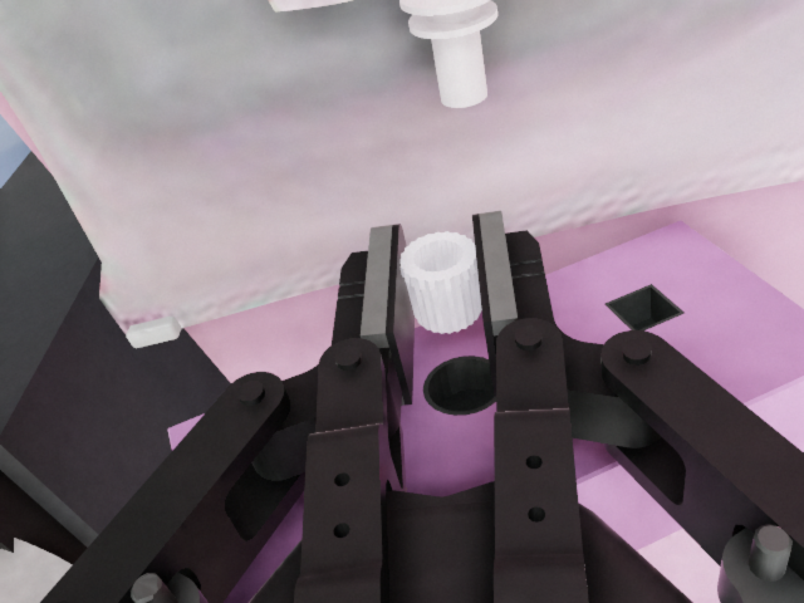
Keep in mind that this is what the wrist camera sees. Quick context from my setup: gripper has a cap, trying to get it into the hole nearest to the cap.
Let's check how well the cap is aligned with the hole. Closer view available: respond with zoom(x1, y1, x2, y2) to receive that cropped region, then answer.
zoom(300, 220, 590, 510)
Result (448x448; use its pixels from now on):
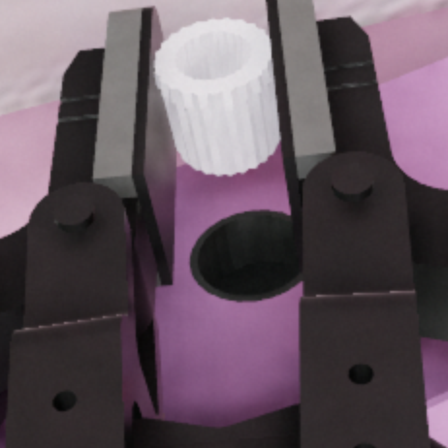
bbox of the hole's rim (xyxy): [197, 215, 309, 295]
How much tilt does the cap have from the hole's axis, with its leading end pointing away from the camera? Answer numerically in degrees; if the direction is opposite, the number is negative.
2.9
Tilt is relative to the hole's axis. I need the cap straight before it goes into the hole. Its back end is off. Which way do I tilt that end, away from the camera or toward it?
Away from the camera.
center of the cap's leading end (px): [230, 144]
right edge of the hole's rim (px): [308, 242]
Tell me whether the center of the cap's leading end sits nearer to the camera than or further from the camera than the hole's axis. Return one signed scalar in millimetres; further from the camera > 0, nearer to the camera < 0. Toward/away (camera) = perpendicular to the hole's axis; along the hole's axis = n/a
7.9
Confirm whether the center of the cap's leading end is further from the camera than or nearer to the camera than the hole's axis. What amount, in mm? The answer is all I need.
7.9 mm further
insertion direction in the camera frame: [0.20, 0.77, 0.61]
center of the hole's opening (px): [252, 254]
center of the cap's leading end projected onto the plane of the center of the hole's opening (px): [245, 219]
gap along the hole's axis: 15.5 mm
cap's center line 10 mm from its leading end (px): [220, 93]
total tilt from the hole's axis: 3.0°
